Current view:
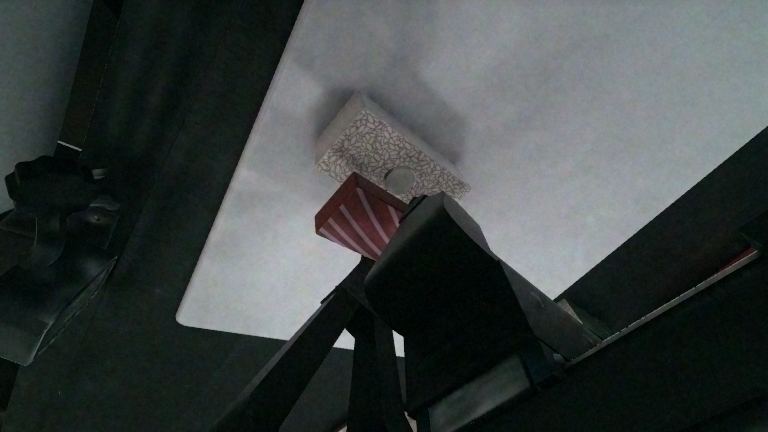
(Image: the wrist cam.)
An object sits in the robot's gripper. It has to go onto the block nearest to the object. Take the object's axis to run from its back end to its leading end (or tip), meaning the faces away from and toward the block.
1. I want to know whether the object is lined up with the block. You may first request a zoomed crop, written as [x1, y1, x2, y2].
[300, 90, 540, 330]
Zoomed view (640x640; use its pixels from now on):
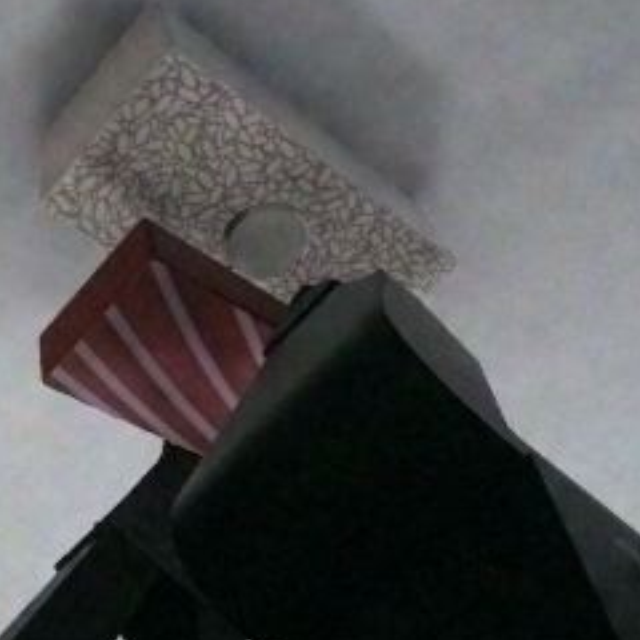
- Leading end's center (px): (282, 385)
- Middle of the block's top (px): (267, 245)
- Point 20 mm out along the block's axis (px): (296, 314)
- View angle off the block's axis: 36 degrees
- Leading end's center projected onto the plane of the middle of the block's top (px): (247, 289)
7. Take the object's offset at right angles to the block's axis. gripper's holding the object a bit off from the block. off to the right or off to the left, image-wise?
to the left
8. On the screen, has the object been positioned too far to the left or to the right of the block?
It has been positioned too far to the left.
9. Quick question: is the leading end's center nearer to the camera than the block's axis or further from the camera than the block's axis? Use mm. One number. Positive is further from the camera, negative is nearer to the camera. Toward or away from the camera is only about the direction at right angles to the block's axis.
8
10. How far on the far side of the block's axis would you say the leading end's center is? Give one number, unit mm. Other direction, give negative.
8
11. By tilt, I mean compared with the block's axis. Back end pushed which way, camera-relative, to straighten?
Toward the camera.
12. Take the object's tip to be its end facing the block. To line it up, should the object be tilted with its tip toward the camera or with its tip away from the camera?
Tilt it 2° with its tip away from the camera.
